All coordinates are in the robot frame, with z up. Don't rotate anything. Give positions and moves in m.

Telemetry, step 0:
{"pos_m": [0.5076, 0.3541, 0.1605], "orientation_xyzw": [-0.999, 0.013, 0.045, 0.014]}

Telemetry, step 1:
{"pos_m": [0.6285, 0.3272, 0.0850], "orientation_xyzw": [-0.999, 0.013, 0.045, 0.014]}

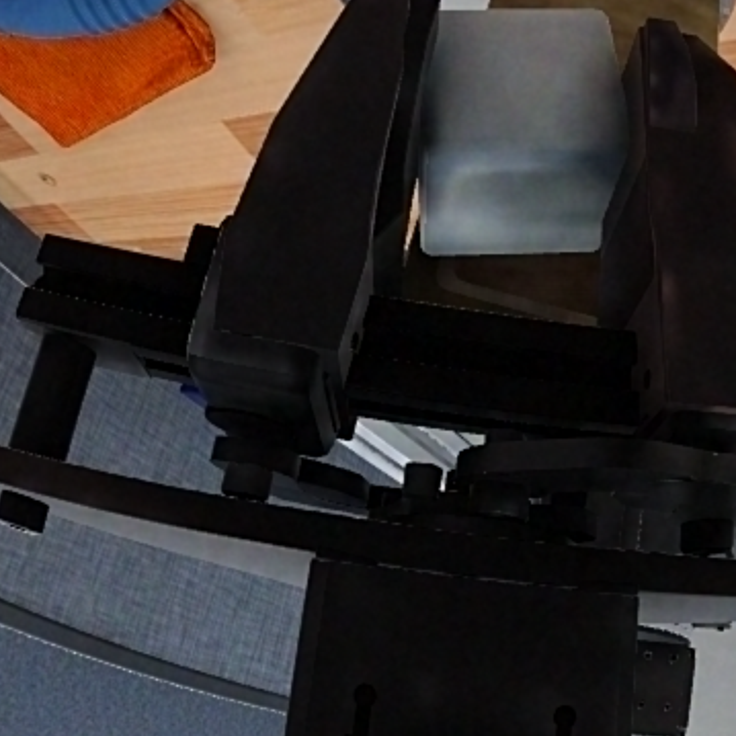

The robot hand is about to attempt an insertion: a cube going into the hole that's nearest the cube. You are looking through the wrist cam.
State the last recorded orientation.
[-0.999, 0.013, 0.045, 0.014]
